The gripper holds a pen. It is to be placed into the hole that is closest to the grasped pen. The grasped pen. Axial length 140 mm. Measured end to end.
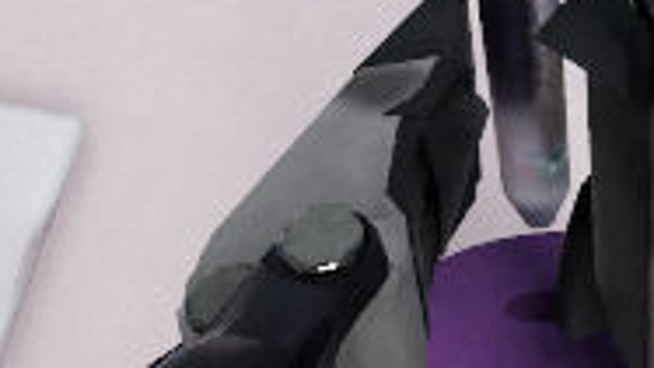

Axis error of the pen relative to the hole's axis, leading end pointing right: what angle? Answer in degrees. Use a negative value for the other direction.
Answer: 1
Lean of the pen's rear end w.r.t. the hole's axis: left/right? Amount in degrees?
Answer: Left, 1°
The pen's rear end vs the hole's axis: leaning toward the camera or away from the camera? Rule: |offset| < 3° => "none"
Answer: Toward
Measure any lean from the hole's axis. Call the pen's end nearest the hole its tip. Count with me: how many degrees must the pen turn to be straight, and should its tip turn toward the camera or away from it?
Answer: 30 degrees, toward the camera.
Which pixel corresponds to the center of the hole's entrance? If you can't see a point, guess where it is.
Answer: (548, 306)
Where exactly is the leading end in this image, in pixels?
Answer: (540, 221)
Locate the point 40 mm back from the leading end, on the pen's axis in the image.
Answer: (523, 54)
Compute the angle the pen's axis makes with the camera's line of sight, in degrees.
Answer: 34°
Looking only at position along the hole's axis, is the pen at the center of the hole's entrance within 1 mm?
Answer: No
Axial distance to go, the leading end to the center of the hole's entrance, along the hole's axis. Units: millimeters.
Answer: 14.8 mm
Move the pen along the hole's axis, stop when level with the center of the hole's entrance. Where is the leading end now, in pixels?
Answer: (545, 304)
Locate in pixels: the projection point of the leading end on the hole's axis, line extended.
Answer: (543, 223)
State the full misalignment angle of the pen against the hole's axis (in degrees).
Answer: 30°
